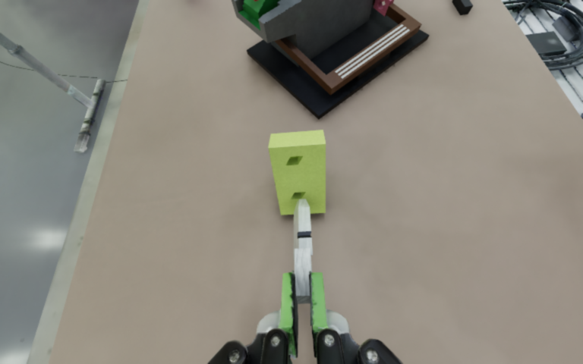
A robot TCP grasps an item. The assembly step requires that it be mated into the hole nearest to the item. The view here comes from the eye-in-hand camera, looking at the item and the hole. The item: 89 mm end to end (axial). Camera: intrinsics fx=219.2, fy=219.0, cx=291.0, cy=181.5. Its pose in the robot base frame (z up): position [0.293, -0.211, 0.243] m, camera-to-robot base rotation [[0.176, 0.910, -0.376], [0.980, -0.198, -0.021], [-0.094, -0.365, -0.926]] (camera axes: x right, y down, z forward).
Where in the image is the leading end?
(301, 200)

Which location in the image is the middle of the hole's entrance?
(297, 195)

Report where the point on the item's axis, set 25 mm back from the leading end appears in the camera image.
(301, 221)

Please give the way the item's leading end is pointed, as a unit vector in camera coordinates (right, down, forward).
[0.01, -0.68, 0.74]

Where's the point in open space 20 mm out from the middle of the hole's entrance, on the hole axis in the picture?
(297, 210)

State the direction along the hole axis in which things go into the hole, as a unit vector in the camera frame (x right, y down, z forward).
[0.02, -0.64, 0.77]

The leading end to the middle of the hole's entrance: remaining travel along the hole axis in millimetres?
5.7 mm

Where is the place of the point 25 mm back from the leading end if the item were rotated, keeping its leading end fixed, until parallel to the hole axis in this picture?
(301, 220)

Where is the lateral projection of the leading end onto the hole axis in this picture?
(297, 199)

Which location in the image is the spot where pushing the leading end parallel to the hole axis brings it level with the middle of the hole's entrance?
(301, 196)

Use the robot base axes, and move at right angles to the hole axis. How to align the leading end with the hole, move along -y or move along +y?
-y

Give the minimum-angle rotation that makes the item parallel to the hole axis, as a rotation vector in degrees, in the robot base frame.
[0, -3, 0]

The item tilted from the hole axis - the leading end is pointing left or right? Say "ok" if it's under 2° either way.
ok

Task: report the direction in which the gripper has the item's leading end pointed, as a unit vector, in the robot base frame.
[-0.89, 0.13, -0.44]

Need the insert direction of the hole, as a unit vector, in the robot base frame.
[-0.87, 0.13, -0.48]

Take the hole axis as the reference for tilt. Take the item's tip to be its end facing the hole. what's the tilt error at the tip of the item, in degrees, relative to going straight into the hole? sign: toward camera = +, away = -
+3.0°

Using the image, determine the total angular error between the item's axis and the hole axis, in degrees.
3.1°
